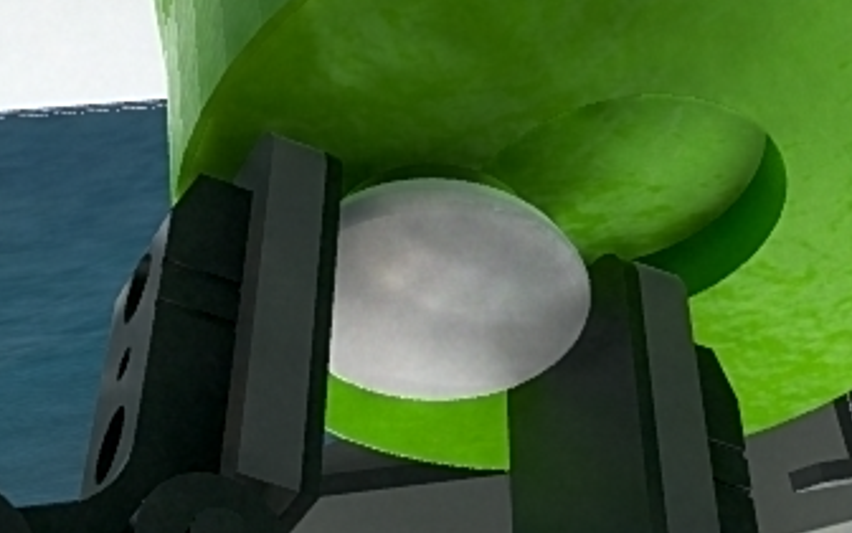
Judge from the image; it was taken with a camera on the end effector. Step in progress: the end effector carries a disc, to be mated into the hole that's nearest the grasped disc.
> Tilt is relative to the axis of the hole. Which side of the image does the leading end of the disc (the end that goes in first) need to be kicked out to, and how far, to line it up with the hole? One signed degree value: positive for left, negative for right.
8°

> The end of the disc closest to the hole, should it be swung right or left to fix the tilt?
It should be swung left.

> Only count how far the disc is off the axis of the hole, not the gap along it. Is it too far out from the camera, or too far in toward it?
Too far in toward the camera, 5 mm.

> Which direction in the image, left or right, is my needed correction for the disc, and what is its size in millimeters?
Right, 18 mm

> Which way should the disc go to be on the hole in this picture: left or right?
right
